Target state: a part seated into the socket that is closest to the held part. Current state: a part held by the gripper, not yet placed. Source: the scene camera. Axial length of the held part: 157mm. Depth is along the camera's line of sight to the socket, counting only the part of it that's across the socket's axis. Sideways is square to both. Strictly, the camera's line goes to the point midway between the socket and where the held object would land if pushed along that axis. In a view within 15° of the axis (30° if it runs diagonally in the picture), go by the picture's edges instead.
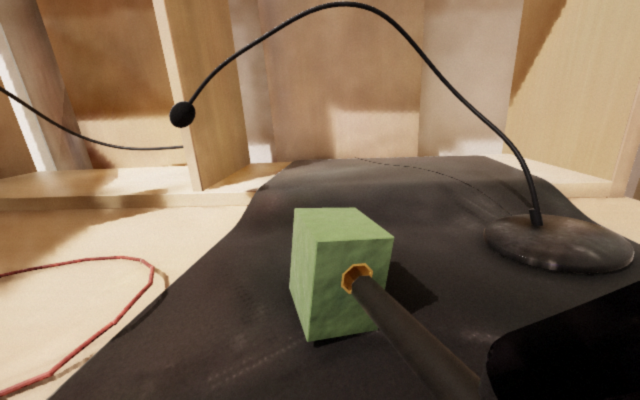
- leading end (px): (362, 286)
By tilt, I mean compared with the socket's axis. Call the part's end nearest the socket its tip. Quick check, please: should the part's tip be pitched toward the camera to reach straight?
Yes
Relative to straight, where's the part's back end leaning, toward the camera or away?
It's leaning toward the camera.
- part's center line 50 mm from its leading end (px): (418, 347)
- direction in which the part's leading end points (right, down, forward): [-0.27, -0.14, 0.95]
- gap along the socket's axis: 3 mm
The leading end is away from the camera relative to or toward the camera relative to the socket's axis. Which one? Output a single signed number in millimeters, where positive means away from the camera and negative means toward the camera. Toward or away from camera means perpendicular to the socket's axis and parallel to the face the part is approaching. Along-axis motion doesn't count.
4
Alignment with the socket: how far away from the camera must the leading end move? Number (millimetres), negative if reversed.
-4
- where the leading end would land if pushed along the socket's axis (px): (359, 283)
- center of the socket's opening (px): (357, 278)
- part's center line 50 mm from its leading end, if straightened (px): (421, 364)
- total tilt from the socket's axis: 9°
